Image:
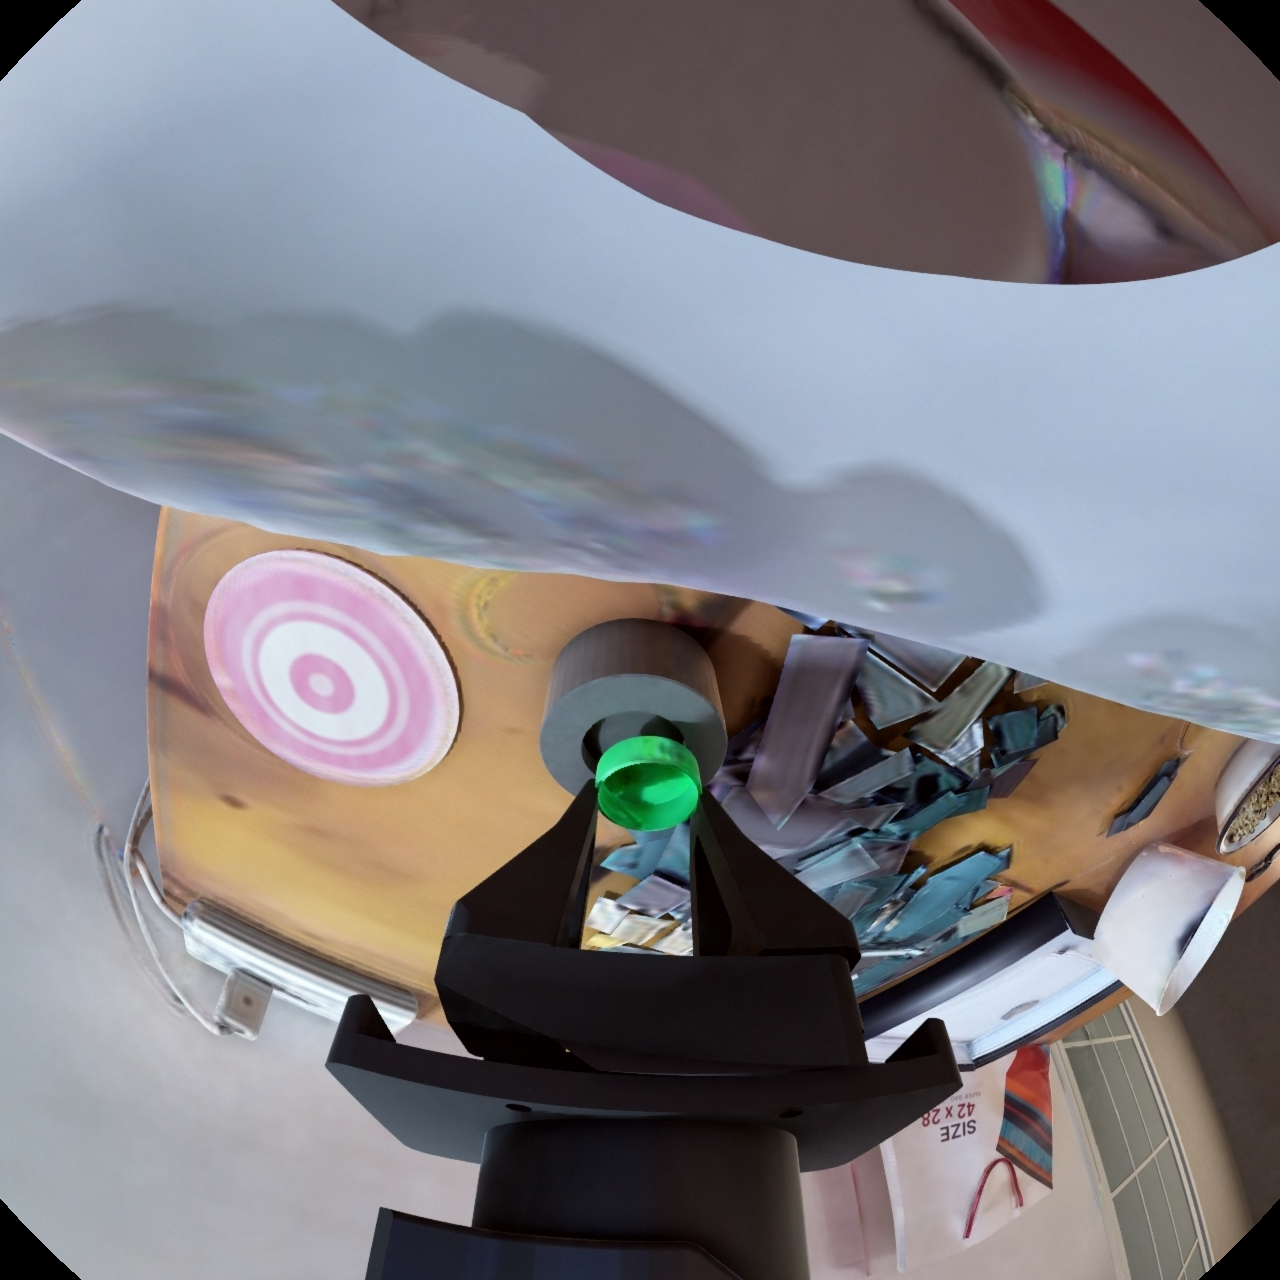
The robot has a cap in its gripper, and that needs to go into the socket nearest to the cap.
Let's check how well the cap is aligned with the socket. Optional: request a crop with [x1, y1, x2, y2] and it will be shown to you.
[470, 630, 730, 890]
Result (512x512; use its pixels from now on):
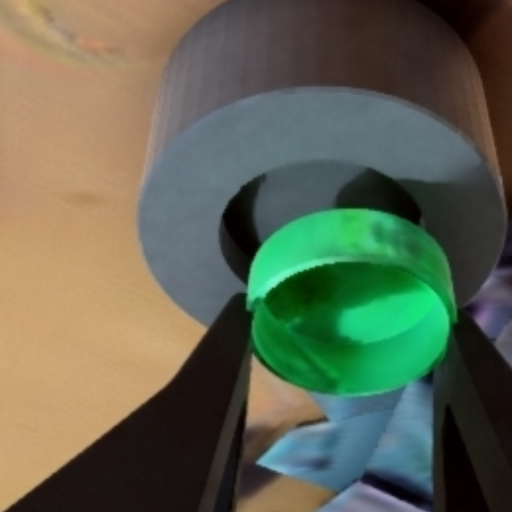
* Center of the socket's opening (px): (322, 238)
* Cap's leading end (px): (349, 277)
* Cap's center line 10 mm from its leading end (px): (350, 326)
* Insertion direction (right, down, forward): [-0.02, -0.54, 0.84]
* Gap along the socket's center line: 7 mm
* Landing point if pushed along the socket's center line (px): (348, 245)
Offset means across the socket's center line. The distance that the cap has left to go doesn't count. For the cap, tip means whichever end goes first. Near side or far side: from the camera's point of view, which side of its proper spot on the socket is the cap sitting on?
Far side
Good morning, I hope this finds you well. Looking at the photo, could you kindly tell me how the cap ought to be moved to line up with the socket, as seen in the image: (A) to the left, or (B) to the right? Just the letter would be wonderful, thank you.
A
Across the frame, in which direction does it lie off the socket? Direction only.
right
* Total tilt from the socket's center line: 1 degree
